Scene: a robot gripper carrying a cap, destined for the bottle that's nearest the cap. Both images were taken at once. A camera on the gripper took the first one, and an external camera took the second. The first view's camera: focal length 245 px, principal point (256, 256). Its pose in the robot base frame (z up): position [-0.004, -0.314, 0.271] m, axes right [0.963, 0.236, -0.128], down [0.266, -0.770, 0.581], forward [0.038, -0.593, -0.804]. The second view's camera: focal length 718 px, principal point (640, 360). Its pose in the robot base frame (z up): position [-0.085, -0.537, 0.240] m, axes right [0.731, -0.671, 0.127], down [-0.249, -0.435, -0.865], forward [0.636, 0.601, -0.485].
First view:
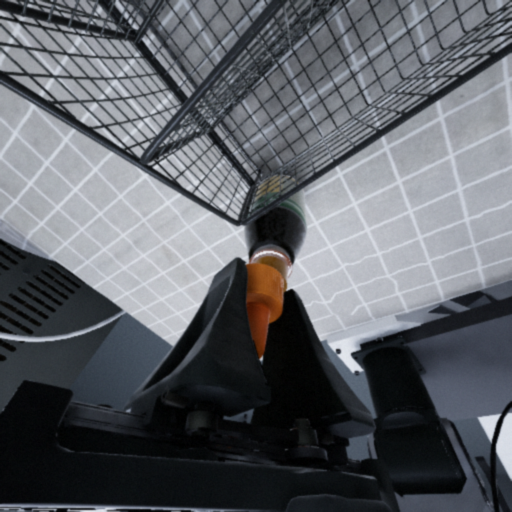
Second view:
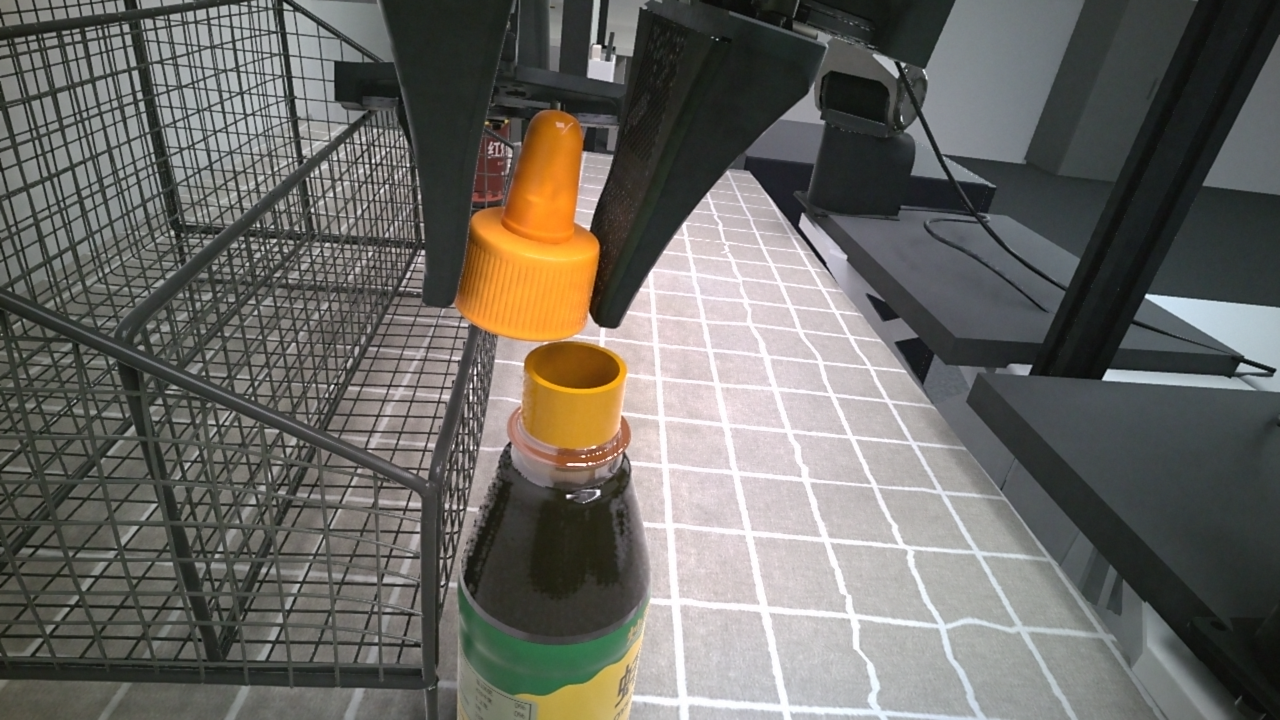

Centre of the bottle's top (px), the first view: (268, 285)
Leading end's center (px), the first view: (256, 282)
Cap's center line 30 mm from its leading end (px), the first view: (253, 327)
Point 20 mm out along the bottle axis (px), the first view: (265, 308)
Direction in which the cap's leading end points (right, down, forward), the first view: [0.06, -0.67, 0.74]
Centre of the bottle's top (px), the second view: (575, 365)
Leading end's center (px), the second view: (521, 308)
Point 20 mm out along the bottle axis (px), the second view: (583, 290)
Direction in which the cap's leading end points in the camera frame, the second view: [-0.25, 0.84, 0.48]
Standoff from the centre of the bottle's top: 12.5 mm
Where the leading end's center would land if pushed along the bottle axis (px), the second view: (518, 354)
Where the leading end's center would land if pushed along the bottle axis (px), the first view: (259, 268)
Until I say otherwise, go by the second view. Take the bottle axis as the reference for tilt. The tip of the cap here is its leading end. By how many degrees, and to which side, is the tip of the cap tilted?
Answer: 7.0° to the left
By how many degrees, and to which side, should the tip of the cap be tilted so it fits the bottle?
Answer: 7.0° to the right
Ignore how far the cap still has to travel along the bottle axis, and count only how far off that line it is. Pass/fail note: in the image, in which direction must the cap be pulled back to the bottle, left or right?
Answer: Right
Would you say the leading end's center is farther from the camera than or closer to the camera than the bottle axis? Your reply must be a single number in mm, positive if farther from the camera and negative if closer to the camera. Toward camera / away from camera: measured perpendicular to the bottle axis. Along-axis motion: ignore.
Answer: +3.5
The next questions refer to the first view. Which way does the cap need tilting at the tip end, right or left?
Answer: Right
